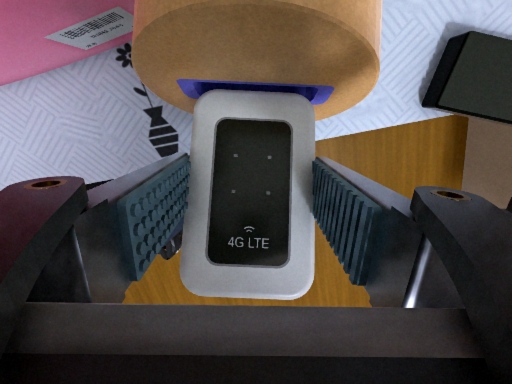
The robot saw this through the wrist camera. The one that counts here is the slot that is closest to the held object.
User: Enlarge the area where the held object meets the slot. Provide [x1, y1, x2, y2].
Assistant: [70, 60, 380, 370]
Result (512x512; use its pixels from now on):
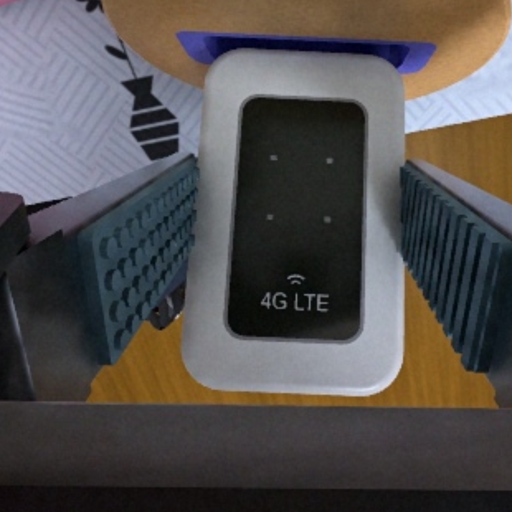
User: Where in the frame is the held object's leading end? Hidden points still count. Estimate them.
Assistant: [306, 61]
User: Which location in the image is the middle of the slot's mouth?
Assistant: [306, 54]
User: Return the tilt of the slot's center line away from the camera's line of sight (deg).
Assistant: 65.8°
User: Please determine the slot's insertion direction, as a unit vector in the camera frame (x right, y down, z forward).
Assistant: [0.05, -1.00, 0.03]
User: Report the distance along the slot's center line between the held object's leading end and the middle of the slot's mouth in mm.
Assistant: 2.2 mm
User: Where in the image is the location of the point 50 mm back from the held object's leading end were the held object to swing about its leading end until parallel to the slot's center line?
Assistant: [297, 228]
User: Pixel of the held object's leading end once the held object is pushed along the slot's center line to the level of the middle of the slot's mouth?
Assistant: [306, 54]
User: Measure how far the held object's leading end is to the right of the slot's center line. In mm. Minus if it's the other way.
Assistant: +0.2
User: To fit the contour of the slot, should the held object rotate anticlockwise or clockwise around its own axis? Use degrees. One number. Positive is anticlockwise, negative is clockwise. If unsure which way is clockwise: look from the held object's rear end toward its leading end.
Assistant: +1.1
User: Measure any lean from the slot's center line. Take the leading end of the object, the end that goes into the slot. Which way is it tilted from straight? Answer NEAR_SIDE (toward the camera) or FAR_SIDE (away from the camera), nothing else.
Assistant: FAR_SIDE
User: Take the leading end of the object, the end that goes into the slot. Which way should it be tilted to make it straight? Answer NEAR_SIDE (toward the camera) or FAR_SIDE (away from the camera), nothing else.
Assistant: NEAR_SIDE
